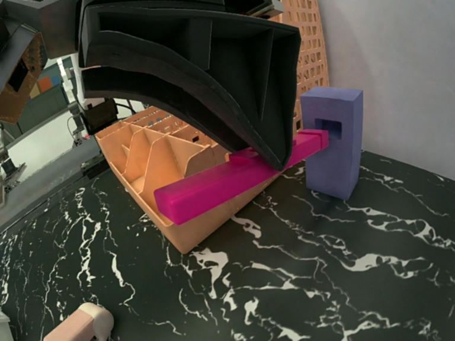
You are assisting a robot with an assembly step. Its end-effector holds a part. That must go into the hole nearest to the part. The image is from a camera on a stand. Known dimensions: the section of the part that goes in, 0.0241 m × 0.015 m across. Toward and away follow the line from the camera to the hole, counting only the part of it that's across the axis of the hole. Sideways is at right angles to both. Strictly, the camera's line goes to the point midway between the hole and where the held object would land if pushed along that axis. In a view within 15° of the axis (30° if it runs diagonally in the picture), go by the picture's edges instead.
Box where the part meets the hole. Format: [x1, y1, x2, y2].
[270, 80, 370, 180]
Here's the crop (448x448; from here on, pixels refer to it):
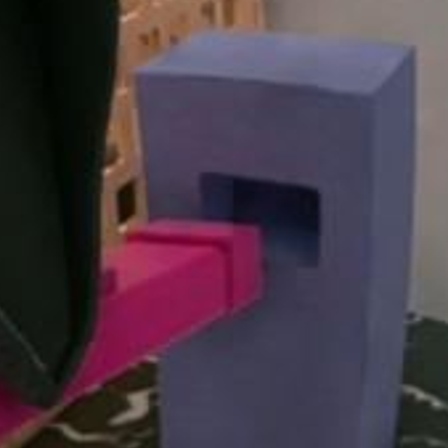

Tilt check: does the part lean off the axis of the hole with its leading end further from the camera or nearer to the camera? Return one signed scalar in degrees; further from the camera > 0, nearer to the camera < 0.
9

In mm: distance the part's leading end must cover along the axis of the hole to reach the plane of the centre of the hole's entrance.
9 mm

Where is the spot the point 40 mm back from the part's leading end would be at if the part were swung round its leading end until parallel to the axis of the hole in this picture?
(119, 348)

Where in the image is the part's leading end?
(210, 256)

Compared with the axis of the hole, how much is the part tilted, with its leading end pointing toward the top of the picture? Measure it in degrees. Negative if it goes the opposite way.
-10

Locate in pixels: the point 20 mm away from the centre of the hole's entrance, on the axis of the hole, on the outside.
(222, 259)

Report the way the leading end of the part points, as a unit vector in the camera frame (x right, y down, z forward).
[0.74, -0.31, 0.59]

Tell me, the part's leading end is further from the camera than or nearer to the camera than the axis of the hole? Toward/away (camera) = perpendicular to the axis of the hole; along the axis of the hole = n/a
Further

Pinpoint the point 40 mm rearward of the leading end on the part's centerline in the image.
(112, 300)

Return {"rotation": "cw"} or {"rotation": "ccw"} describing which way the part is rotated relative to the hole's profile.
{"rotation": "ccw"}

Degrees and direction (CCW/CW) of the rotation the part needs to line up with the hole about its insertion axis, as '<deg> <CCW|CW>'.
6 CW

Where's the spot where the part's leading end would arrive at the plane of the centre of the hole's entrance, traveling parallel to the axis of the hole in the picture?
(225, 240)

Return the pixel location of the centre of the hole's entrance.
(259, 219)
